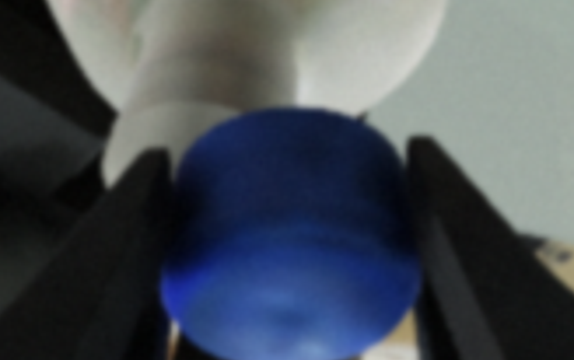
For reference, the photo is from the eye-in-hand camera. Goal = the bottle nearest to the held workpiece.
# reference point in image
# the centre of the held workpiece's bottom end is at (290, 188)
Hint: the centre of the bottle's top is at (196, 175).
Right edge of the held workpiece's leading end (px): (403, 195)
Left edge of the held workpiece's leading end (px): (173, 180)
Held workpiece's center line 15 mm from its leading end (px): (292, 303)
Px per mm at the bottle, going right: 7.8
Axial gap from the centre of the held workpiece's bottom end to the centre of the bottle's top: 5 mm
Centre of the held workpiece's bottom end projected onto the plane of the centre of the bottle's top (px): (294, 159)
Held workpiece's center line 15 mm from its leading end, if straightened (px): (279, 294)
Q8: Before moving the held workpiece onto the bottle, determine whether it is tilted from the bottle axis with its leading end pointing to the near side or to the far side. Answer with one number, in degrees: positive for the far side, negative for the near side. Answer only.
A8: -5.4
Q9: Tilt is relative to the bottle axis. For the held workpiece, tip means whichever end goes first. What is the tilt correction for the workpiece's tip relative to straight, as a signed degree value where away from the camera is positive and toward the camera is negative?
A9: +5.4°
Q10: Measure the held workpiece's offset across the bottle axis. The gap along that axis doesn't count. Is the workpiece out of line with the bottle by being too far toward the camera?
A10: Yes
